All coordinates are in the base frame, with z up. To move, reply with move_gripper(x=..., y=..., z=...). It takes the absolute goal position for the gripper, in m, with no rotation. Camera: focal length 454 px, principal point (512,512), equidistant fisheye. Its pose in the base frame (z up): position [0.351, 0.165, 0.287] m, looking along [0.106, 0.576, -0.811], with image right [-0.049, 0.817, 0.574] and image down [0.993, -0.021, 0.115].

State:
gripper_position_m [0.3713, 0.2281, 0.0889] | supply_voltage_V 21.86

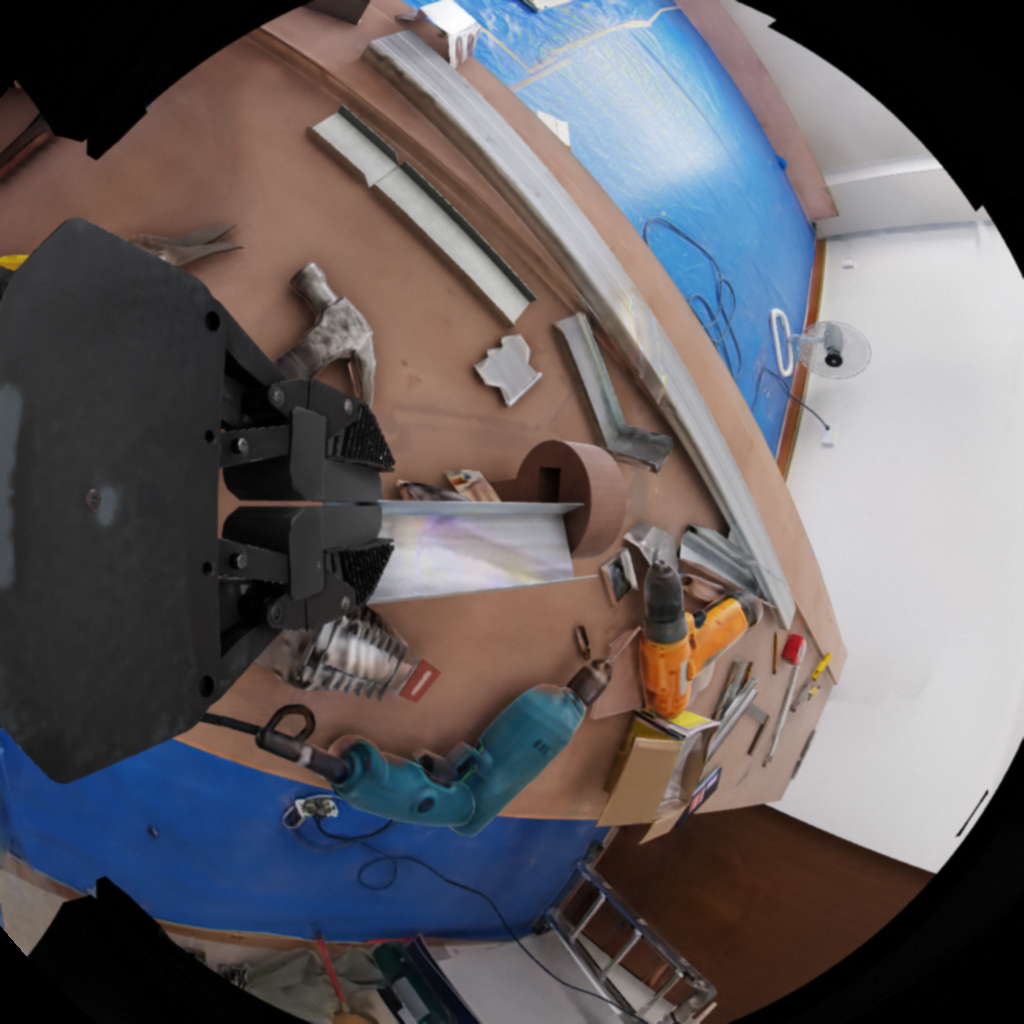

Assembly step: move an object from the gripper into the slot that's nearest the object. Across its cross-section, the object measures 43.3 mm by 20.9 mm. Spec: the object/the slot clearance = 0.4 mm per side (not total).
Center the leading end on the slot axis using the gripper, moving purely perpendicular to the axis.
move_gripper(x=0.3490, y=0.2285, z=0.0544)

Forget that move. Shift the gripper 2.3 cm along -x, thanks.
move_gripper(x=0.3483, y=0.2281, z=0.0889)
